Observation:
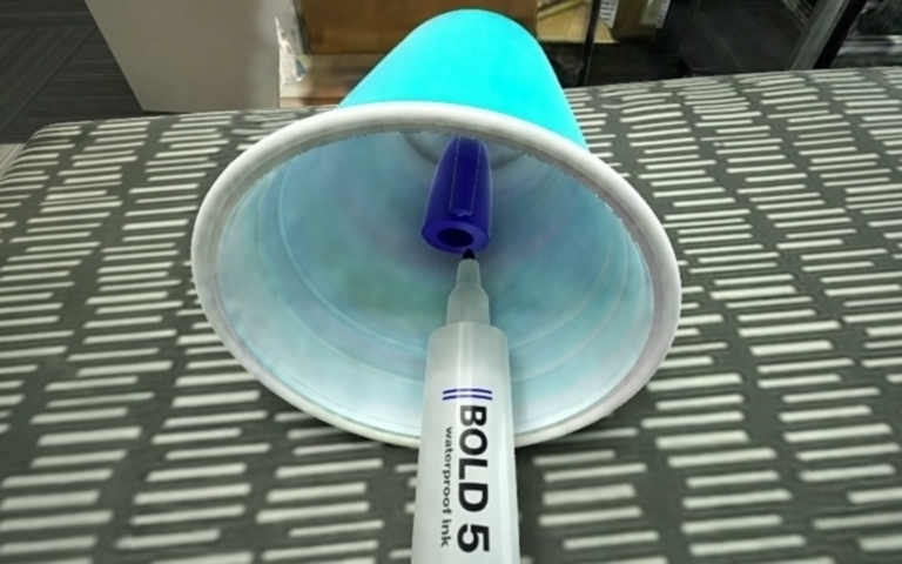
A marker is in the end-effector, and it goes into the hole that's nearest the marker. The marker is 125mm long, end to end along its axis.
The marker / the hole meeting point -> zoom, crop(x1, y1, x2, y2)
crop(380, 200, 540, 360)
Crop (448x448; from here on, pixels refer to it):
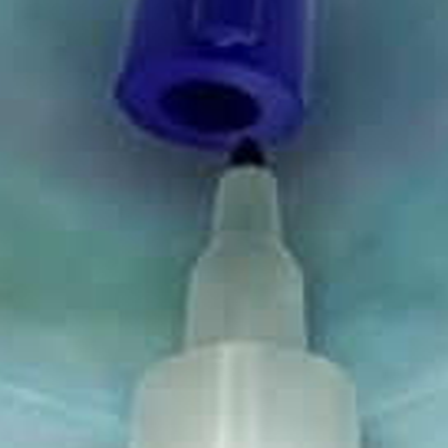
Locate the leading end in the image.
[247, 137]
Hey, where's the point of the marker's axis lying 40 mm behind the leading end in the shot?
[245, 408]
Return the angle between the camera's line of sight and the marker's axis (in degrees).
38.6°
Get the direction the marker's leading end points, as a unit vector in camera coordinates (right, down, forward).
[0.03, -0.67, 0.74]
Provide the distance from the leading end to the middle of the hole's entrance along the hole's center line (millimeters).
7.4 mm
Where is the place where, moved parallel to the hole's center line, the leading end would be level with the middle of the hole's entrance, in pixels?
[252, 89]
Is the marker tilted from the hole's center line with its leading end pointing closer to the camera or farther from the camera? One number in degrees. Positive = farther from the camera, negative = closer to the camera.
10.3
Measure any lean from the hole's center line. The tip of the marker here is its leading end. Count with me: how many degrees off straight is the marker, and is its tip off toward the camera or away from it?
10.3 degrees, away from the camera.
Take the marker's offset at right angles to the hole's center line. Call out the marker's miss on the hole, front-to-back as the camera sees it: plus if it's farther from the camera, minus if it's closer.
-3.6 mm
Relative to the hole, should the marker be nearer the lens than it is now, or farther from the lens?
Farther
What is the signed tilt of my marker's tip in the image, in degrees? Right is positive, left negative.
-3.3°
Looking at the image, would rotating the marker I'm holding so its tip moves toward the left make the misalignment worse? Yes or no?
Yes
